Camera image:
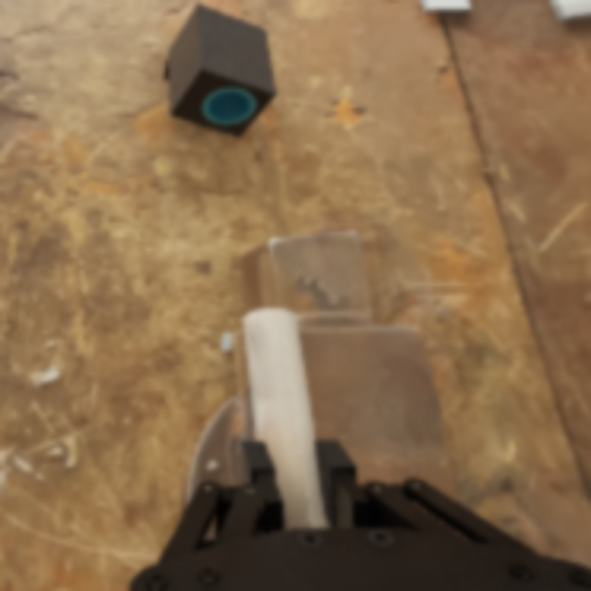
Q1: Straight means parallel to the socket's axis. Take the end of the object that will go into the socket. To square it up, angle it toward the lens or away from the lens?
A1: Away from the lens

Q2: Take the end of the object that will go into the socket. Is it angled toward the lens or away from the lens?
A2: Toward the lens

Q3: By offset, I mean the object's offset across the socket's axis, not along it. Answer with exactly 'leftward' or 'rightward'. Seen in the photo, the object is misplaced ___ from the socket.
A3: rightward

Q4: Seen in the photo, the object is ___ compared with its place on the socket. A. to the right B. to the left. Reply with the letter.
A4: A

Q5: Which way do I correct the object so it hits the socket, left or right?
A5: left

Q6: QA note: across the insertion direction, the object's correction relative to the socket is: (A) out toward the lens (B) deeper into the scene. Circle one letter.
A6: B

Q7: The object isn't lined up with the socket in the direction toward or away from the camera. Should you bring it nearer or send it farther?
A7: Farther
